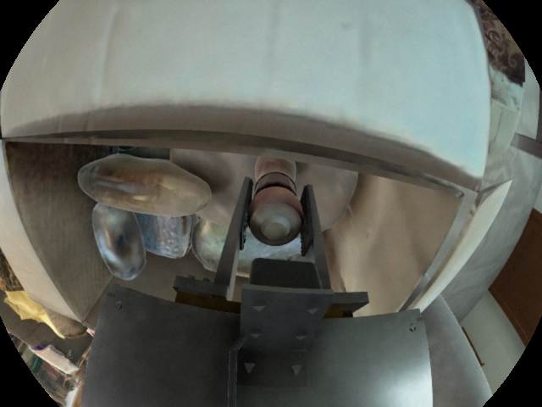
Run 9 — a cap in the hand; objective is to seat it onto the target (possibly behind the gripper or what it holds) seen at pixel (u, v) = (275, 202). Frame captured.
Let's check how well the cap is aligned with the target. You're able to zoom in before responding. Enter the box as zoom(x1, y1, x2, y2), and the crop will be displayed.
zoom(230, 150, 330, 250)
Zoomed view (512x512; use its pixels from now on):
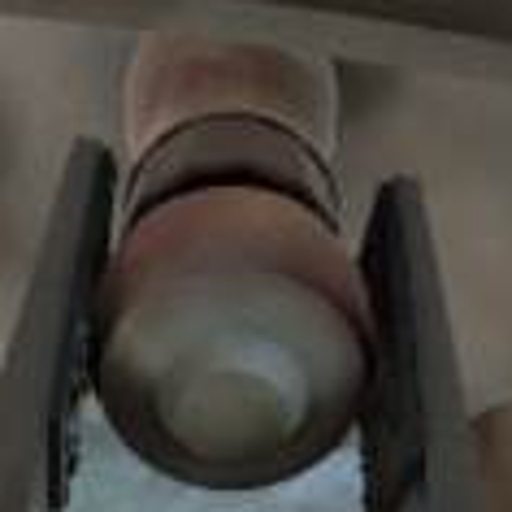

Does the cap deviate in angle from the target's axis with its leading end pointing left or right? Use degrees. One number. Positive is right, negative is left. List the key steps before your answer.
Leading end at [231, 303]
30 mm back along its center line: [233, 417]
If it were straight, that would be at [230, 413]
The difference has a component of 2.4 px right
At about 7.88 px/mm, that's 2.4 / 7.88 = 0.3 mm
Its back end leans asin(0.3 / 30) = 1° that way, so its leading end points left
Final answer: -1

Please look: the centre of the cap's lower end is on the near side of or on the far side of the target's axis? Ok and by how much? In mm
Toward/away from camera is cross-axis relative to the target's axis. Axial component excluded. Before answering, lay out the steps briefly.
Leading end at [231, 303], target at [229, 266]
Gap along the axis ≈ 2.3 mm
Pushed straight on, it lands at [231, 296]
Its miss has a component of 30.3 px to the far side
Scale that way ≈ 5.86 px/mm
Offset = 30.3 / 5.86 = 5.2 mm
Final answer: far side, 5.2 mm

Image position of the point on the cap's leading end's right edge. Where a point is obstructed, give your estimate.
[358, 303]

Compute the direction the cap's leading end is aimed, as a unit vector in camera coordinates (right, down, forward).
[0.01, -0.46, 0.89]

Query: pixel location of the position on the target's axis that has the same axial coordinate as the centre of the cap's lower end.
[229, 272]

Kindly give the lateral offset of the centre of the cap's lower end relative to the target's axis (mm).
5.2 mm
